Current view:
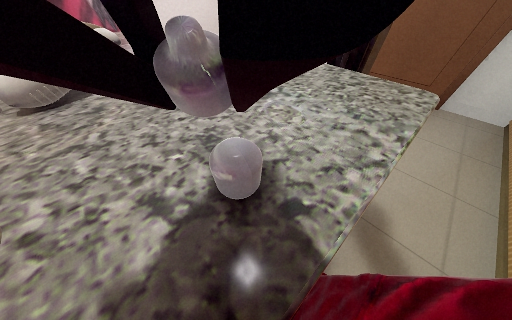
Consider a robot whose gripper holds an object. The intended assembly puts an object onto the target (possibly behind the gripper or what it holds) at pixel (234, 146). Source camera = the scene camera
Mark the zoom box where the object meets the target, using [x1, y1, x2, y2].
[70, 0, 330, 260]
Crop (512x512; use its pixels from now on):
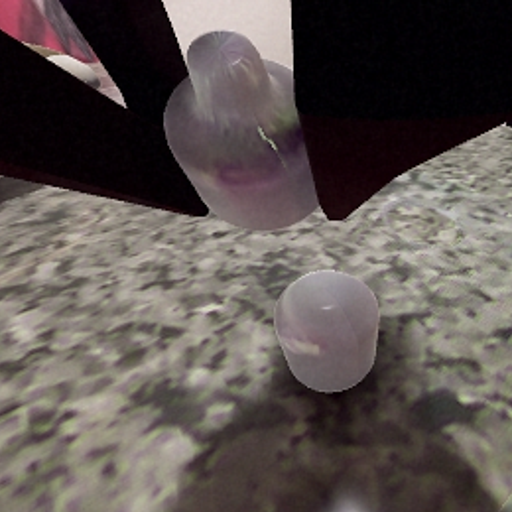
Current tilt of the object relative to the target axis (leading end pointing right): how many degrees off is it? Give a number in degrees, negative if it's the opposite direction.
4
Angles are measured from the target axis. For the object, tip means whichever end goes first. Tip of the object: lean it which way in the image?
Left
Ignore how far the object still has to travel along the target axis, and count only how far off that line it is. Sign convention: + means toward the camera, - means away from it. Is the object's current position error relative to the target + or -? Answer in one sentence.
The error is +.
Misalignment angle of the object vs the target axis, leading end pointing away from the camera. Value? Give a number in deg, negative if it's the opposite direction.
27
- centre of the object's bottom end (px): [267, 177]
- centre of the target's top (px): [324, 288]
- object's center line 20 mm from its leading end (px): [222, 58]
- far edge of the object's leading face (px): [257, 127]
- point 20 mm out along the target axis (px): [315, 218]
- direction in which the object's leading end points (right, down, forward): [-0.04, 0.28, 0.96]
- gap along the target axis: 31 mm
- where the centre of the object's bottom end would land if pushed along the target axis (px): [295, 302]
